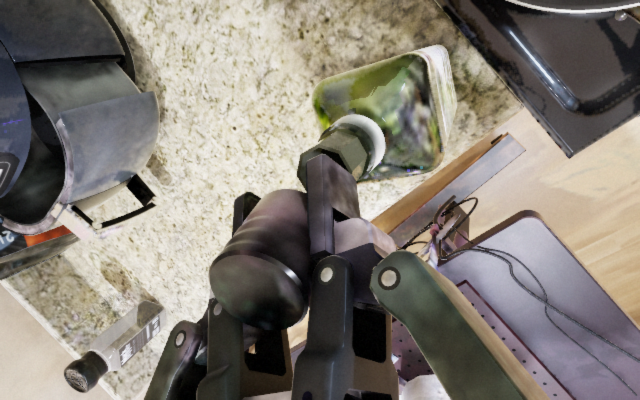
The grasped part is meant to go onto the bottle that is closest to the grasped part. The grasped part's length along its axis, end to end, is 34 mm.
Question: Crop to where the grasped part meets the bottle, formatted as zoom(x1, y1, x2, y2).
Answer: zoom(140, 60, 400, 320)
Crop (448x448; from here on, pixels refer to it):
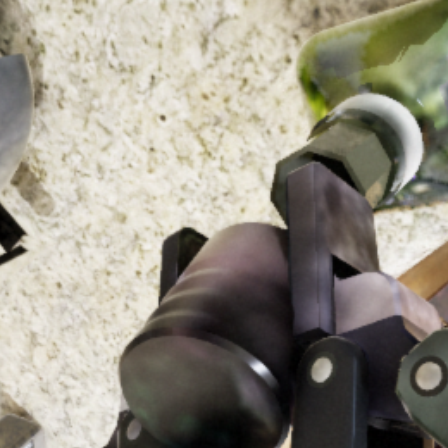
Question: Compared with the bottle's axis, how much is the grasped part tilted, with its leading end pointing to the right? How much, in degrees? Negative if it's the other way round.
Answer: -5
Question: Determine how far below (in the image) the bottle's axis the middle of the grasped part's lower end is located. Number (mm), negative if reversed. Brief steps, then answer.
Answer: Leading end at [266, 286], bottle at [316, 195]
Gap along the axis ≈ 33.8 mm
Pushed straight on, it lands at [320, 228]
Its miss has a component of 32.9 px toward the bottom of the picture
Scale that way ≈ 3.75 px/mm
Offset = 32.9 / 3.75 = 8.8 mm
So: +8.8
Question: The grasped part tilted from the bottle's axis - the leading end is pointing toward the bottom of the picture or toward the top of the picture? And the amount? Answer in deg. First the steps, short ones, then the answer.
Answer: Leading end at [266, 286]
30 mm back along its center line: [210, 386]
If it were straight, that would be at [194, 363]
The difference has a component of 21.7 px toward the bottom of the picture
At about 4.96 px/mm, that's 21.7 / 4.96 = 4.4 mm
Its back end leans asin(4.4 / 30) = 8° that way, so its leading end points toward the top of the picture
So: 8° up
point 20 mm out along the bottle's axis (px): [285, 223]
